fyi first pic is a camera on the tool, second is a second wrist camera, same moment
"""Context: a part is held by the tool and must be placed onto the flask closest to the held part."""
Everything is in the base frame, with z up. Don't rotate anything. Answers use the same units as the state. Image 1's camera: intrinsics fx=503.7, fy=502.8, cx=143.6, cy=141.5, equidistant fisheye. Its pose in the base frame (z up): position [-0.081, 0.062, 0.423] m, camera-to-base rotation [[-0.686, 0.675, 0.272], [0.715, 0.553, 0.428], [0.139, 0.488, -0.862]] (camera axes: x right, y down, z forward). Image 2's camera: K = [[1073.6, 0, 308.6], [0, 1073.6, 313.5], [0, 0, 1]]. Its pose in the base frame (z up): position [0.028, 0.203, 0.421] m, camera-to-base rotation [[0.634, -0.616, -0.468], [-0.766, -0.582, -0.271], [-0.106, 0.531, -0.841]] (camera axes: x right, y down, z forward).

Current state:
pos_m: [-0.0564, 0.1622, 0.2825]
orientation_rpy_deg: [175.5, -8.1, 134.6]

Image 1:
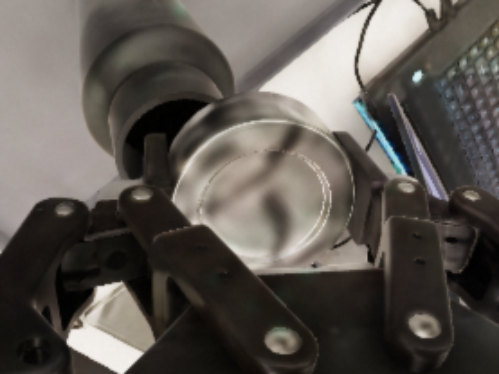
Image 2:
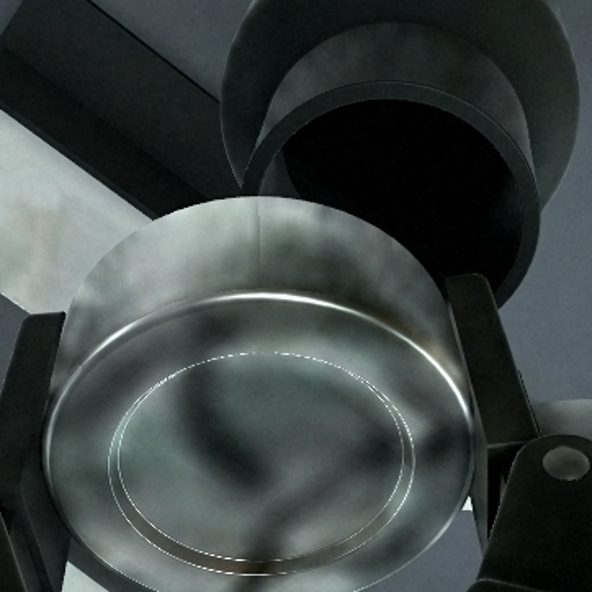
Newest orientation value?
[175.5, -8.1, 134.6]
